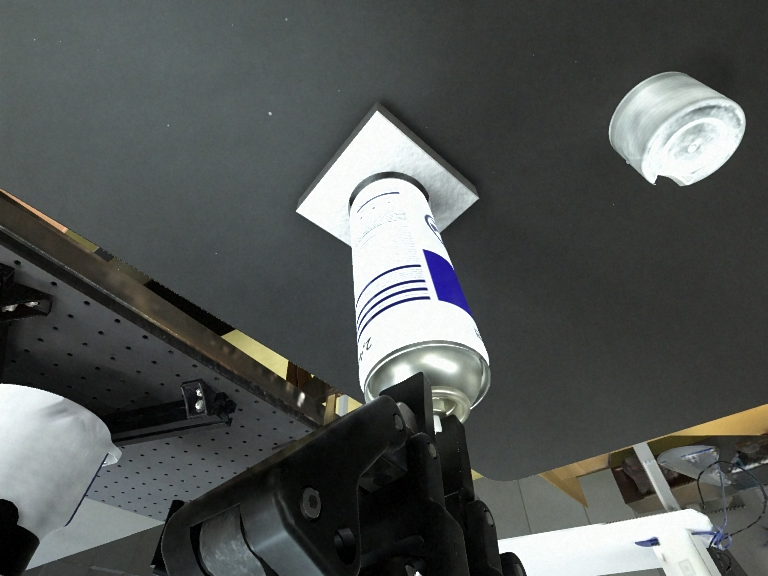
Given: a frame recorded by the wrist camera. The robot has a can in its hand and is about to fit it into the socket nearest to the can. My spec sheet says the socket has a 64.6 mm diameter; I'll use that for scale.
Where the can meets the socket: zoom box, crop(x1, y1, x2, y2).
crop(180, 90, 580, 490)
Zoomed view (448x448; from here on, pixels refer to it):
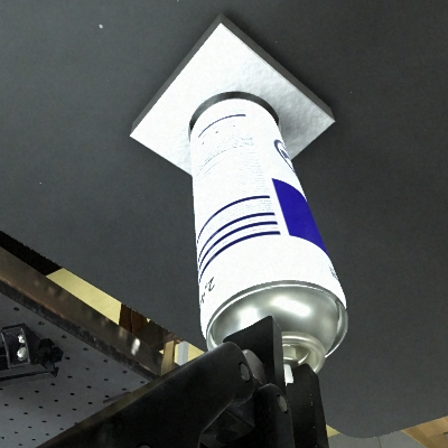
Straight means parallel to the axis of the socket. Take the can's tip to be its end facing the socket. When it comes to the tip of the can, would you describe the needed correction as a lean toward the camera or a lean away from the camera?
Toward
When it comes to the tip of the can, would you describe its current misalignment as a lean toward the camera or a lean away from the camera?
Away
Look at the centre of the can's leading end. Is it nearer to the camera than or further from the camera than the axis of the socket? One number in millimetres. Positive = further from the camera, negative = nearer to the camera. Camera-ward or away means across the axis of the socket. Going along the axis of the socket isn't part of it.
0.1
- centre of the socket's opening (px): (234, 134)
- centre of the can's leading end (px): (234, 138)
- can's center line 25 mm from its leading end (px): (238, 156)
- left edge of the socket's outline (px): (188, 136)
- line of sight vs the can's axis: 28°
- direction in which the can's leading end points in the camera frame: [-0.09, -0.61, 0.78]
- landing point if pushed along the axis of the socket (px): (233, 134)
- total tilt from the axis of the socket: 7°
